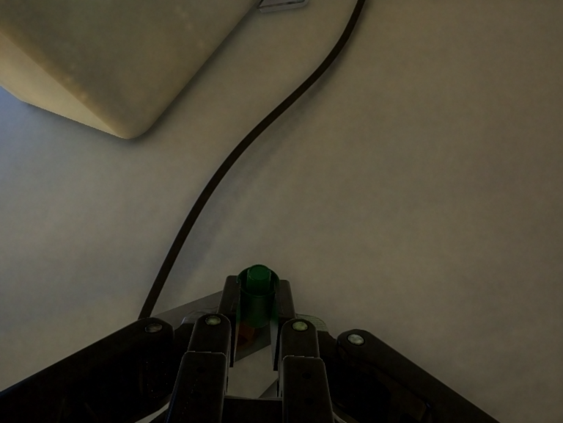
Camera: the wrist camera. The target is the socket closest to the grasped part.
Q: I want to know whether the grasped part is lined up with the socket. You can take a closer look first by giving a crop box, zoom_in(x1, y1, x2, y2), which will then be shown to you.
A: zoom_in(170, 230, 340, 400)
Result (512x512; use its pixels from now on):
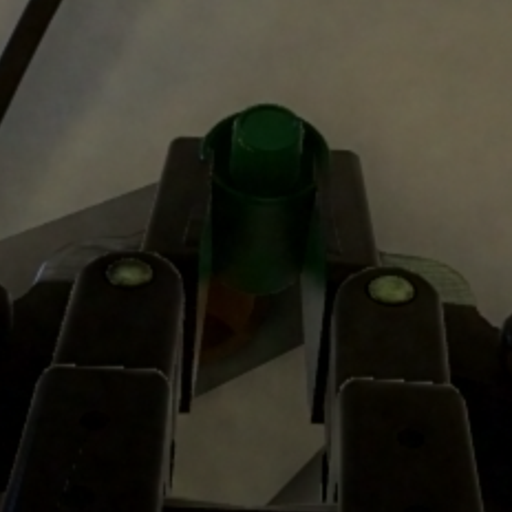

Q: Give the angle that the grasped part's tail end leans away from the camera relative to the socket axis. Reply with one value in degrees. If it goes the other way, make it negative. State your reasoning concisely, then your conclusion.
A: If it were straight, the grasped part would be seen about 44° from end-on
It's seen about 39° from end-on
Its tail end leans 44 - 39 = 5° towards the camera, so its leading end points away from the camera
Final answer: -5

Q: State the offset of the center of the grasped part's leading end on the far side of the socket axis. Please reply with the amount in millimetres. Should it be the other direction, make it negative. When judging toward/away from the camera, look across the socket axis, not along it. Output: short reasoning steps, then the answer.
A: Leading end at [256, 254], socket at [178, 291]
Gap along the axis ≈ 3.0 mm
Pushed straight in, it lands at [254, 268]
Its miss has a component of 27.3 px away from the camera
Scale that way ≈ 5.02 px/mm
Offset = 27.3 / 5.02 = 5.4 mm
Final answer: 5.4
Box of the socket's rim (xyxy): [99, 234, 254, 354]
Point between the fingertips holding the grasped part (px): [261, 200]
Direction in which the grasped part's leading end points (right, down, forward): [-0.10, 0.81, 0.57]
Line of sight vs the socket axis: 42 degrees
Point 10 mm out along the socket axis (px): [180, 243]
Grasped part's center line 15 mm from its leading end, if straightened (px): [263, 182]
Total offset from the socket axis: 12.7 mm
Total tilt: 4 degrees
